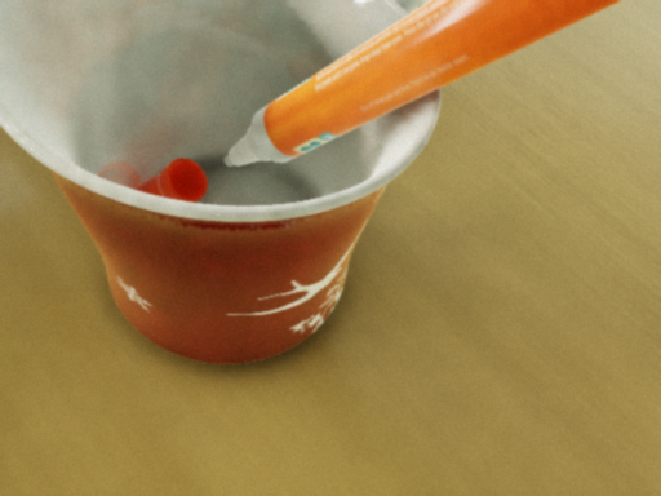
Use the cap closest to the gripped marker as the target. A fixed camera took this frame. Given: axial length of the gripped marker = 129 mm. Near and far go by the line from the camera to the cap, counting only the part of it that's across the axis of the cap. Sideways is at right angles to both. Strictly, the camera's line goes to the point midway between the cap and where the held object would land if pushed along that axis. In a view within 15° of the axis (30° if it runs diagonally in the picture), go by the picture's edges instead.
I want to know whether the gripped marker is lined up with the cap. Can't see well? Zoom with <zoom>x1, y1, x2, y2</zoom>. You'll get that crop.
<zoom>150, 80, 310, 240</zoom>
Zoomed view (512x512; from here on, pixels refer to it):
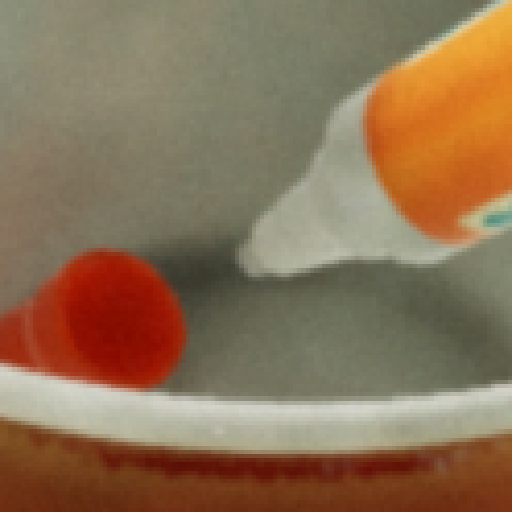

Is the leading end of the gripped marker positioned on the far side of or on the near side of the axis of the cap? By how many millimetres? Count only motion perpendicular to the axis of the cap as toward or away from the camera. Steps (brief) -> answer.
Leading end at x=248, y=262, cap at x=121, y=319
Gap along the axis ≈ 11.7 mm
Pushed straight in, it lands at x=186, y=290
Its miss has a component of 70.5 px to the far side
Scale that way ≈ 7.57 px/mm
Offset = 70.5 / 7.57 = 9.3 mm
Final answer: 9.3 mm to the far side

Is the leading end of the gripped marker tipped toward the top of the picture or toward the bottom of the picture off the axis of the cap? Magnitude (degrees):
3 deg down
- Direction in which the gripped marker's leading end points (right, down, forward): [-0.73, 0.17, 0.66]
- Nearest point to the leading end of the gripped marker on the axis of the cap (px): x=183, y=291
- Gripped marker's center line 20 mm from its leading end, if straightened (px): x=373, y=204
